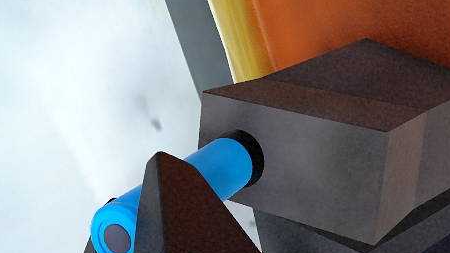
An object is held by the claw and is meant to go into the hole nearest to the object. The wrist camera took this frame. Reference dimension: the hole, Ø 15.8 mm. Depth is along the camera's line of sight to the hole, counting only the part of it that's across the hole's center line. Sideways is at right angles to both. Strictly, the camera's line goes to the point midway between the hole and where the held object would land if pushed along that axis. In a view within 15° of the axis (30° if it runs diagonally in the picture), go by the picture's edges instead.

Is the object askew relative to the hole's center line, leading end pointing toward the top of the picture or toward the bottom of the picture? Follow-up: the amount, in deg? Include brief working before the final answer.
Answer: Leading end at (229, 163)
50 mm back along its center line: (116, 240)
If it were straight, that would be at (98, 217)
The difference has a component of 28.3 px toward the bottom of the picture
At about 5.09 px/mm, that's 28.3 / 5.09 = 5.6 mm
Its back end leans asin(5.6 / 50) = 6° that way, so its leading end points toward the top of the picture
So: 6 degrees up
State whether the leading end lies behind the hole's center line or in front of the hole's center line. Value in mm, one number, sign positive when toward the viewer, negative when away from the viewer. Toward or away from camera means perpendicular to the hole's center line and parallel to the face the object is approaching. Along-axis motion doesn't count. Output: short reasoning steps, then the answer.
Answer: Leading end at (229, 163), hole at (238, 158)
Gap along the axis ≈ 3.6 mm
Pushed straight in, it lands at (236, 160)
Its miss has a component of 2.4 px away from the viewer
Scale that way ≈ 3.12 px/mm
Offset = 2.4 / 3.12 = 0.8 mm
So: -0.8
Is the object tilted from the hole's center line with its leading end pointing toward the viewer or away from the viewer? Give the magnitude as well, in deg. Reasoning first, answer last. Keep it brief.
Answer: Leading end at (229, 163)
50 mm back along its center line: (116, 240)
If it were straight, that would be at (98, 217)
The difference has a component of 7.4 px toward the viewer
At about 3.6 px/mm, that's 7.4 / 3.6 = 2.1 mm
Its back end leans asin(2.1 / 50) = 2° that way, so its leading end points away from the viewer
So: 2 degrees away
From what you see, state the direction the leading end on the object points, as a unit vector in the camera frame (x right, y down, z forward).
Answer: [0.46, -0.20, 0.87]
